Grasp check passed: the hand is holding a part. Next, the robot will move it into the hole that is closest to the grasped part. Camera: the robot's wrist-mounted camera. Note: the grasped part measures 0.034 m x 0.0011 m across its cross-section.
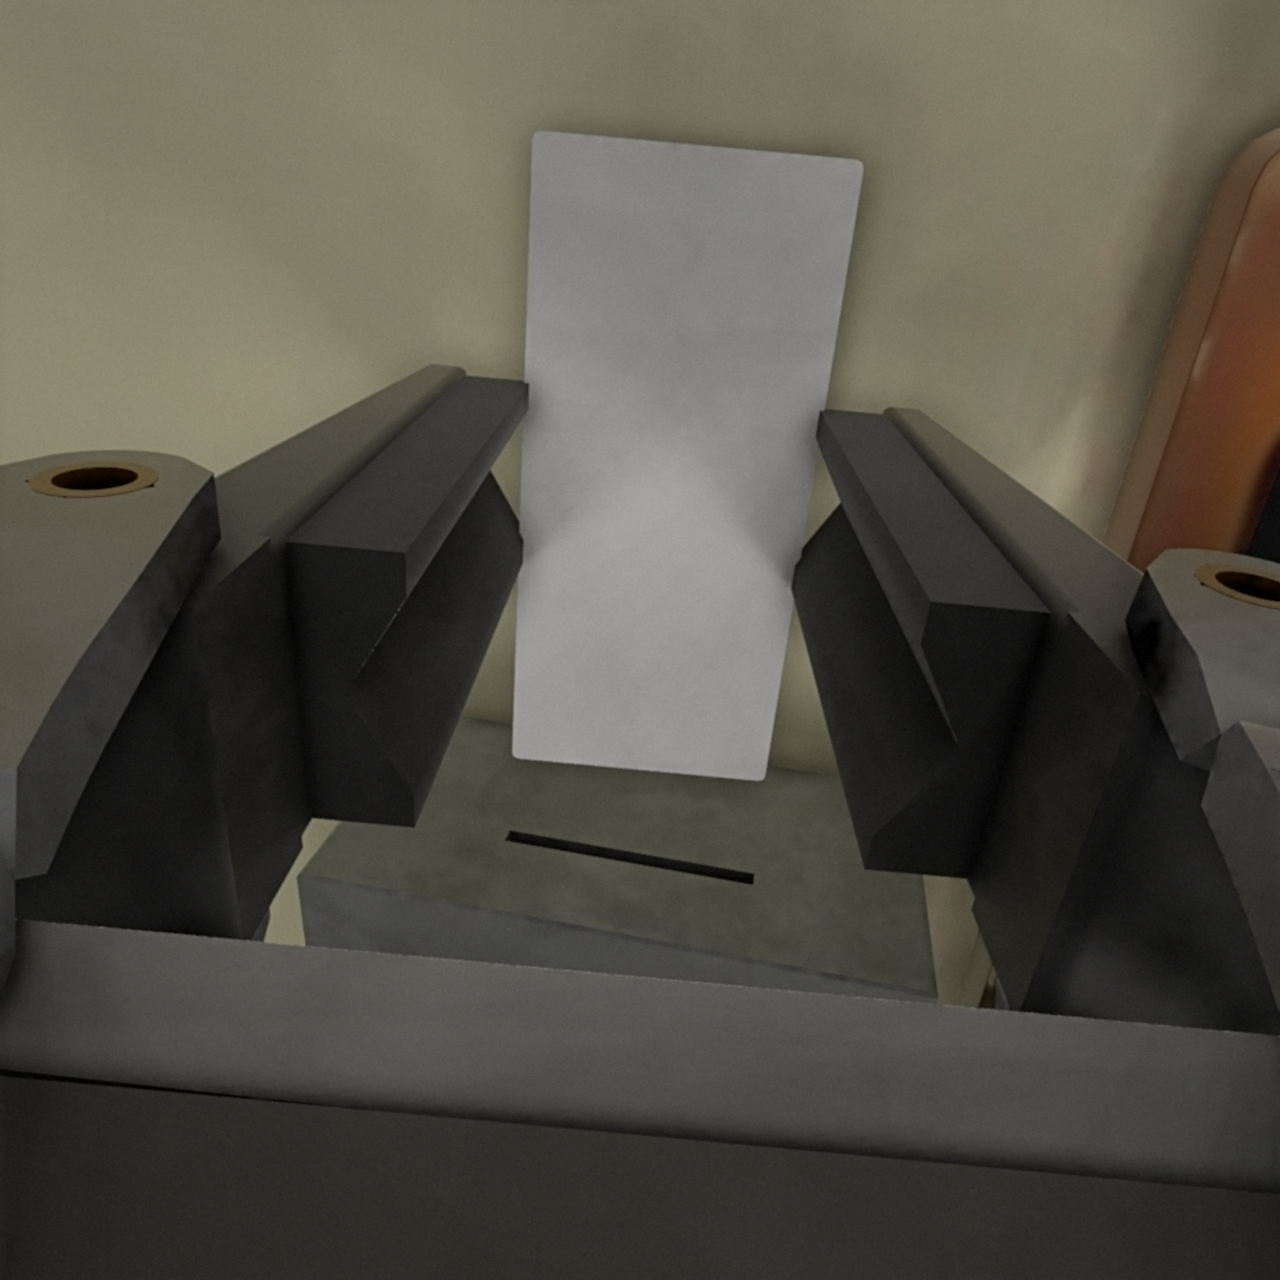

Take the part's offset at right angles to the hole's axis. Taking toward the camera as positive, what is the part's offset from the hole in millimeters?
-1.7 mm

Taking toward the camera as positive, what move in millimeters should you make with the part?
1.7 mm

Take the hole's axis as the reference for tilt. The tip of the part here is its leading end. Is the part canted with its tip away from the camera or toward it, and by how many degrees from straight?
Tip toward the camera, 3°

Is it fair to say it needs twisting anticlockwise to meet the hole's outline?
No

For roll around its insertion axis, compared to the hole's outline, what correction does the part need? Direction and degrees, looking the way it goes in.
Clockwise 8°
